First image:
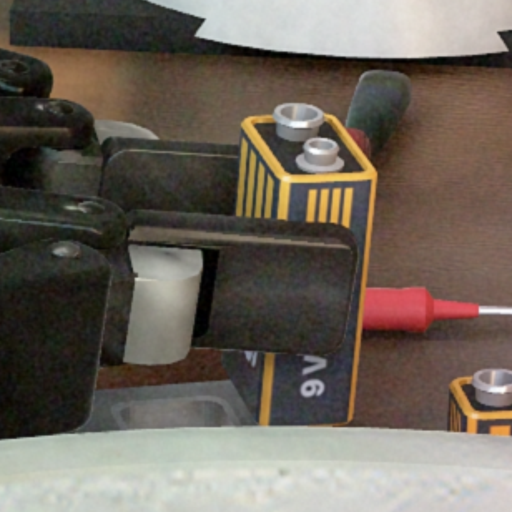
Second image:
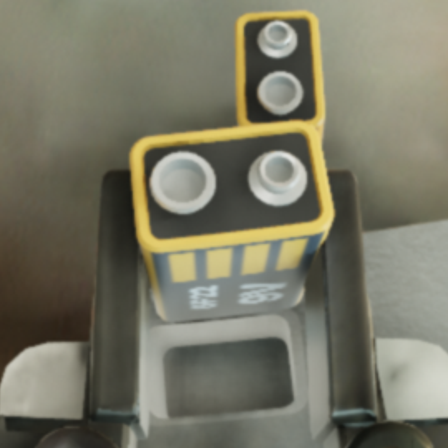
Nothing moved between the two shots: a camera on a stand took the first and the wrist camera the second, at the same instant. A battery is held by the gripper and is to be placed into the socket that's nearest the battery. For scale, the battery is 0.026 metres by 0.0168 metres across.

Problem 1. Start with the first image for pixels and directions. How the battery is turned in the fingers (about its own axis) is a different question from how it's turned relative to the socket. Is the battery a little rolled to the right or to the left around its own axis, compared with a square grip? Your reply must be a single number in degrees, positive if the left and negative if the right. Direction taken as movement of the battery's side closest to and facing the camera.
-7
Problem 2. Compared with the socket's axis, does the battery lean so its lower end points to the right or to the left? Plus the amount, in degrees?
3 degrees left
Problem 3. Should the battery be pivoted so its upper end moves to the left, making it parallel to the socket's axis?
yes
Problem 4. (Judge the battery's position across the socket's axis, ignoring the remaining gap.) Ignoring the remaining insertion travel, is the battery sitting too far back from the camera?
Yes.
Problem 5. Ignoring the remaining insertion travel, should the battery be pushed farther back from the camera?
No.
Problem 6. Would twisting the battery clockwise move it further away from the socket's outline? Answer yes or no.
No
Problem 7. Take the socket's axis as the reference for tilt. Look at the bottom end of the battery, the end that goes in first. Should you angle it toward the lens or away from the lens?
toward
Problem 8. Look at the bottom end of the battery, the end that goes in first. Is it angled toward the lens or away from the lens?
away
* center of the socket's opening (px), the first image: (185, 434)
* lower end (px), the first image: (286, 393)
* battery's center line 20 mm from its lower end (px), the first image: (295, 284)
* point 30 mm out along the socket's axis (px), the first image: (188, 267)
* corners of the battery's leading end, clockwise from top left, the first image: (216, 361), (311, 355), (357, 426), (259, 432)
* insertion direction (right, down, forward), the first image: [-0.01, 0.92, 0.39]
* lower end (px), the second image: (225, 272)
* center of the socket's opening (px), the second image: (219, 366)
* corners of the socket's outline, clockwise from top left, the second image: (142, 326), (287, 312), (298, 405), (148, 419)
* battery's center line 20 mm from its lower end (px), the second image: (227, 239)
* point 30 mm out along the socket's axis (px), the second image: (205, 344)
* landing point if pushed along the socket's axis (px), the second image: (227, 280)
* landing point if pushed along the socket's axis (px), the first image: (284, 434)
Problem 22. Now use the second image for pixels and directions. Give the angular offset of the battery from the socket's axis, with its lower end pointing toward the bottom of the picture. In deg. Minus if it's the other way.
+2
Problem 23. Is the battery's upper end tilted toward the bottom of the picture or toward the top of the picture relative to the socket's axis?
up
